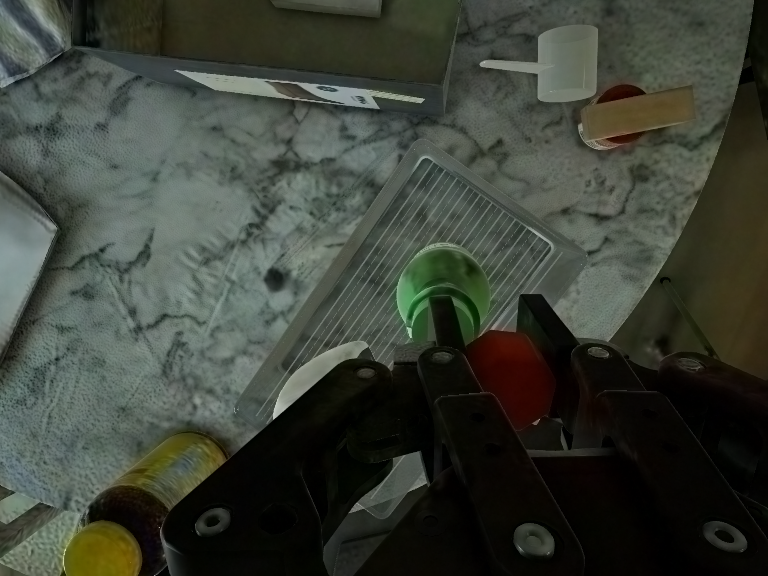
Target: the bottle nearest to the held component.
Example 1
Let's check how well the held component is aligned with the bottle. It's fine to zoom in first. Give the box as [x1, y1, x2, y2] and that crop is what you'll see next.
[300, 230, 600, 530]
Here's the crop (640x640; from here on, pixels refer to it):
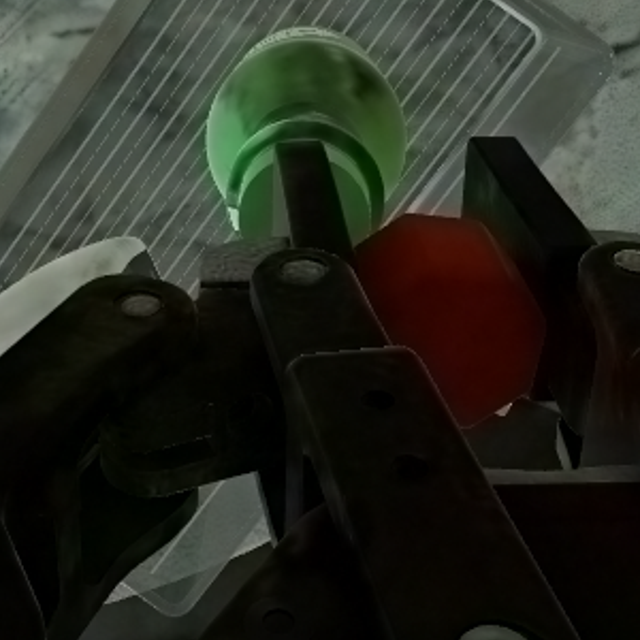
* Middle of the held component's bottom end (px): [426, 294]
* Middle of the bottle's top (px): [303, 220]
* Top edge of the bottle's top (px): [304, 154]
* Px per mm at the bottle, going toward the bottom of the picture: 5.9
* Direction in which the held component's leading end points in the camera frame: [-0.01, -0.39, 0.92]
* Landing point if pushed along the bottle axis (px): [402, 229]
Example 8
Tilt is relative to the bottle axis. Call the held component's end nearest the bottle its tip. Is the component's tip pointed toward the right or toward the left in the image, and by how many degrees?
Toward the left, 6.8°
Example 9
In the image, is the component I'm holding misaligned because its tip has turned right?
No
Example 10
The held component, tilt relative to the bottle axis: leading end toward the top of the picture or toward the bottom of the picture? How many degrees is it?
Up, 15.3 degrees
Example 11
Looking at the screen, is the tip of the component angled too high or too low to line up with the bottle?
Too high
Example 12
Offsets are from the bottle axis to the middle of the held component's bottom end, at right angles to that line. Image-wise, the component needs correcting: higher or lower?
Higher
